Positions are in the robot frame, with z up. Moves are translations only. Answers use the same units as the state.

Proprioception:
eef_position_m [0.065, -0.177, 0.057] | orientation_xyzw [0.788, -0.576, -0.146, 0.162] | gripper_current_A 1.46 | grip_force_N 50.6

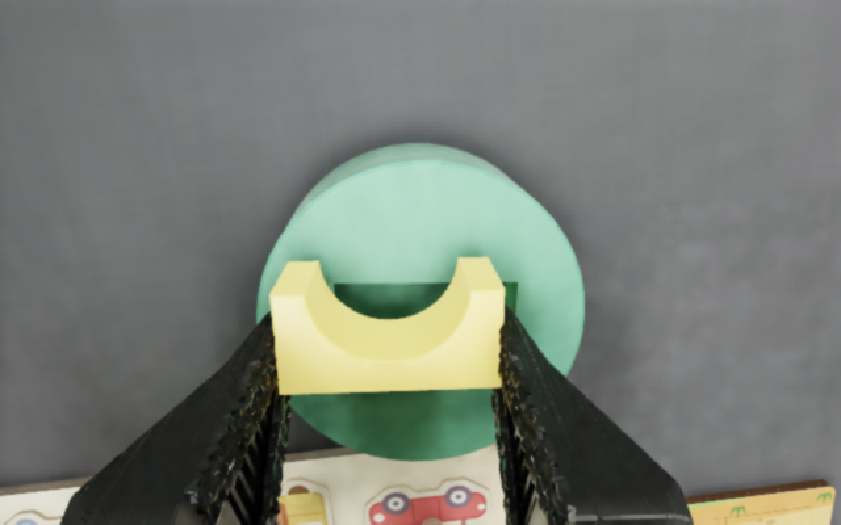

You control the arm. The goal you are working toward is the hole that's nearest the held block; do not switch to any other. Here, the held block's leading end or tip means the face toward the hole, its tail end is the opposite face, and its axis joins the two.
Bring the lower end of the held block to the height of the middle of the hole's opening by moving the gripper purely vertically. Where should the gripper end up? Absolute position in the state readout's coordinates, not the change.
[0.065, -0.177, 0.048]

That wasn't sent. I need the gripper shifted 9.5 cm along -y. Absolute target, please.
[0.065, -0.272, 0.057]
